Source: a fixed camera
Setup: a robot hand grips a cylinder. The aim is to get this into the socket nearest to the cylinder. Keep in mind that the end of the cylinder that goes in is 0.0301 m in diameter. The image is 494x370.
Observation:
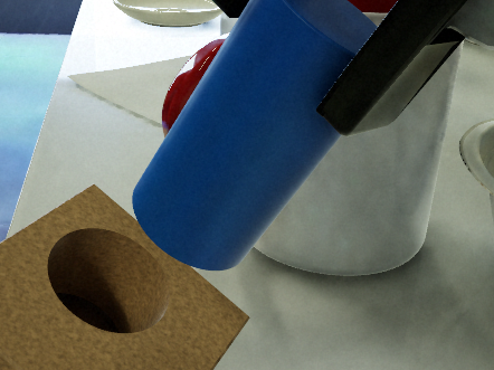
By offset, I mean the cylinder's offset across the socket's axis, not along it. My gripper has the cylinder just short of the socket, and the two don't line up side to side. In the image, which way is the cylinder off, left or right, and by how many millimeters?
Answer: Right, 7.8 mm
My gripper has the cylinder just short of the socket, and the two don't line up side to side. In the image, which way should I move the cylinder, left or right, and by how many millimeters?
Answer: Left, 7.8 mm
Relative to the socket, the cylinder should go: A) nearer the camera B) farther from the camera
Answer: A
